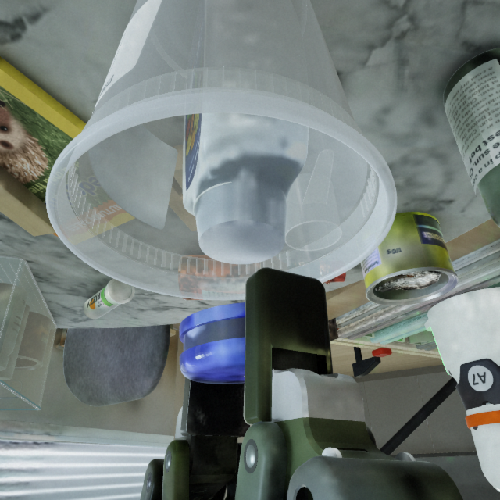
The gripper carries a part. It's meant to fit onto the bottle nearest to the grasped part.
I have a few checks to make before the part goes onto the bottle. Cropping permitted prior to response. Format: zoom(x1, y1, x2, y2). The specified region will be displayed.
zoom(130, 170, 340, 380)
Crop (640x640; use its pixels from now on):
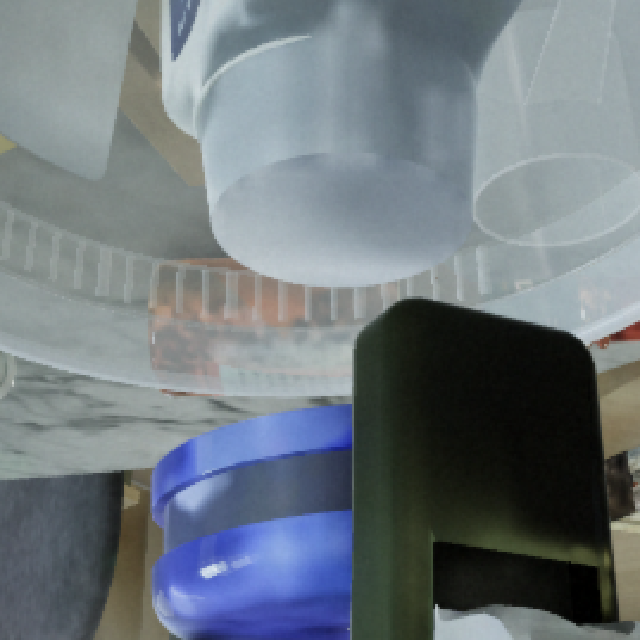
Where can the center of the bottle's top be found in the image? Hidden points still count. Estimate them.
x=342, y=226
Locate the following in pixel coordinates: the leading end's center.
x=351, y=467
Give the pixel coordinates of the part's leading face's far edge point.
x=352, y=516
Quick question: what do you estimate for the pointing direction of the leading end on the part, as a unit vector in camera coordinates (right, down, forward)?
[-0.08, -0.89, 0.45]
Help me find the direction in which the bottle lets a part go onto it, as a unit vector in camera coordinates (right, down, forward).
[-0.03, -0.87, 0.50]
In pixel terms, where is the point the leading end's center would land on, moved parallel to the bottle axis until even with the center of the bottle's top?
x=345, y=214
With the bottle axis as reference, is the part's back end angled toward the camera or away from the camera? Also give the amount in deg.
3 degrees away
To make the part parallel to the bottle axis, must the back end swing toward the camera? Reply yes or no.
yes
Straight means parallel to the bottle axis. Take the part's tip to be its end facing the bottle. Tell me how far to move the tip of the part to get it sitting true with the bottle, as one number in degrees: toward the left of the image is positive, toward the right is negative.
-3°
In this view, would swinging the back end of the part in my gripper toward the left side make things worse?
No
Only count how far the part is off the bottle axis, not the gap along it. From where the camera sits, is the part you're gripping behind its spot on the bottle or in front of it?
In front
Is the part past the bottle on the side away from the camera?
No
